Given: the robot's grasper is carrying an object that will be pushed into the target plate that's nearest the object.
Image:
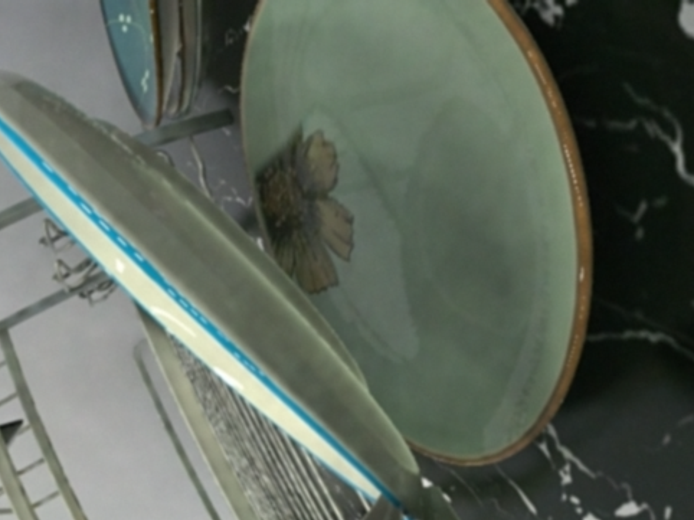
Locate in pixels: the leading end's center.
[214, 269]

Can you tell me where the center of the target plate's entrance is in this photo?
[350, 212]

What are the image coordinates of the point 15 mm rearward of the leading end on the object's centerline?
[183, 303]

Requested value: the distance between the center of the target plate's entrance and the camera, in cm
19.6 cm

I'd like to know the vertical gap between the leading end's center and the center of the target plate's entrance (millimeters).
51

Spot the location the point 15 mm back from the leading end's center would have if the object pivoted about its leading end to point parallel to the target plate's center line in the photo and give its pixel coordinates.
[173, 286]

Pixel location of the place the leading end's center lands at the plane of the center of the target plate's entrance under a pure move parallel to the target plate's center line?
[342, 223]

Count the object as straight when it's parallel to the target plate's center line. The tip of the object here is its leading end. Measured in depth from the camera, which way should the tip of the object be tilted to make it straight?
Away from the camera

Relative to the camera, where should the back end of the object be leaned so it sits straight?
Toward the camera

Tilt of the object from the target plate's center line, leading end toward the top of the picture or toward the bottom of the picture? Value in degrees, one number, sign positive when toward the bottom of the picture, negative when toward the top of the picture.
-25

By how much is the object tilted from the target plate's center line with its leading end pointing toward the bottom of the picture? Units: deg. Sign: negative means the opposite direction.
-25

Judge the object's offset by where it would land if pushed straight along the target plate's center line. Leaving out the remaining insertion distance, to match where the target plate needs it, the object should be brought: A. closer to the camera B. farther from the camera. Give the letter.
A

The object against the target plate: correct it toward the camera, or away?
toward the camera

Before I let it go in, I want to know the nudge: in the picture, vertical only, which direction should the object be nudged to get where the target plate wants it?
Up
